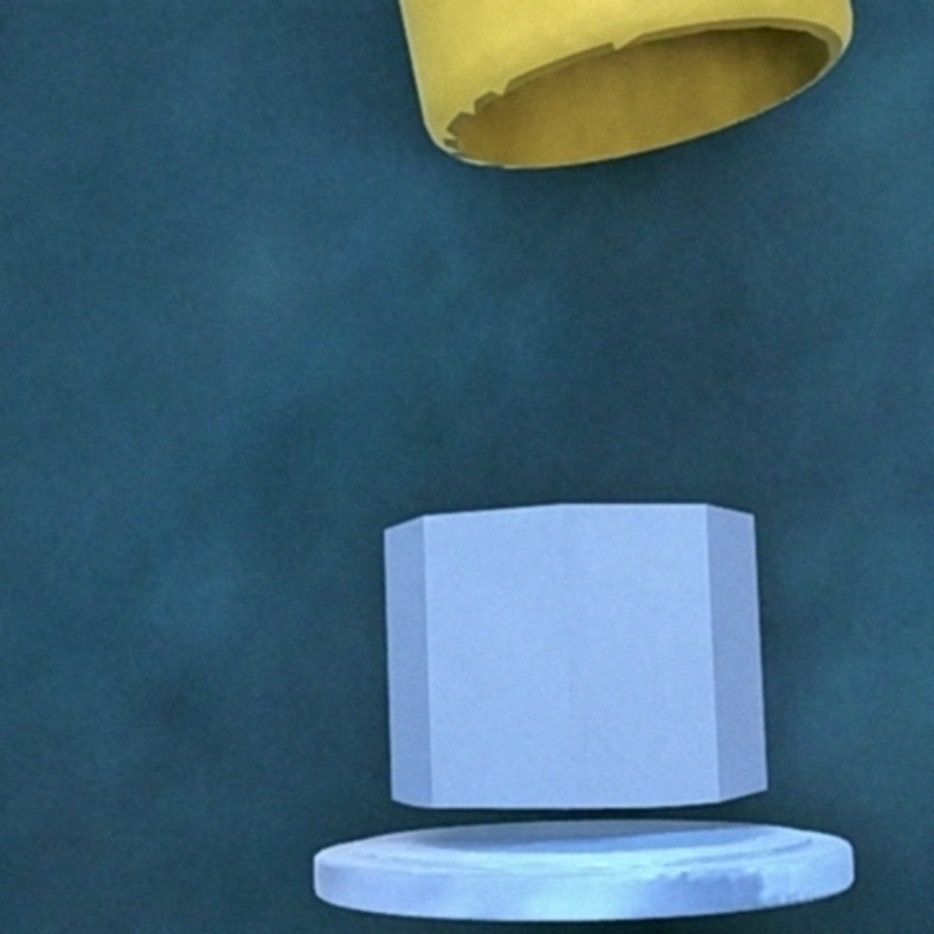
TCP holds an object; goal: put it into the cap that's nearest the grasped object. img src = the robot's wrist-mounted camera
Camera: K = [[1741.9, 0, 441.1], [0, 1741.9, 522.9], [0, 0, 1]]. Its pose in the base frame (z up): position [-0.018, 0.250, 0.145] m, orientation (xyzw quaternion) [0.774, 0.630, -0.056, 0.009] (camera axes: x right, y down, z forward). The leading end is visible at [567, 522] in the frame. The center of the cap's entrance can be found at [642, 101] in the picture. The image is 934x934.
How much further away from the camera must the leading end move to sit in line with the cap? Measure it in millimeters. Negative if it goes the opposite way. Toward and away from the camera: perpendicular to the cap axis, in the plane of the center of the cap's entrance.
3.0
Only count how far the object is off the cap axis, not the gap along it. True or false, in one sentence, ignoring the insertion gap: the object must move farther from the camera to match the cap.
True, it must move farther from the camera.
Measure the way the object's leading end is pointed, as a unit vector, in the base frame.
[-0.99, 0.17, -0.03]
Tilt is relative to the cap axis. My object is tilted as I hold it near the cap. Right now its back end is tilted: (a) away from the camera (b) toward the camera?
b
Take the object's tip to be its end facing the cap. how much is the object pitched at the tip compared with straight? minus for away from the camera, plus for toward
-3°
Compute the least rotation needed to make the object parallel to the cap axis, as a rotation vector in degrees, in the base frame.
[0, 2, 10]
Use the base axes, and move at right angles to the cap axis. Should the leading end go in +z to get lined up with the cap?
no
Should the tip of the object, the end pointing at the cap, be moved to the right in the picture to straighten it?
No
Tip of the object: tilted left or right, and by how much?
Right by 10°
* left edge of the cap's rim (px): [457, 145]
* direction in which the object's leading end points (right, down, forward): [-0.03, -1.00, 0.09]
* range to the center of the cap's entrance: 12.1 cm
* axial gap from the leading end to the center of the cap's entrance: 26.8 mm
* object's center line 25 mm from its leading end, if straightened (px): [646, 902]
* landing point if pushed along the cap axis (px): [484, 126]
